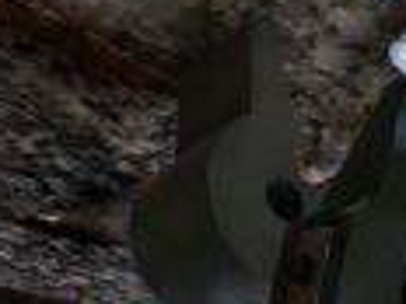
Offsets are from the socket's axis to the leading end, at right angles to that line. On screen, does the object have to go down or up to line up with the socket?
Down
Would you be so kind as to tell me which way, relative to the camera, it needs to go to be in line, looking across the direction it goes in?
Away from the camera
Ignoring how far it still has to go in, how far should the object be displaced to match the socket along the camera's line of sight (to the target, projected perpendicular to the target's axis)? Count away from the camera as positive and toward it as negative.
+3.5 mm
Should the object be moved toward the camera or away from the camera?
away from the camera
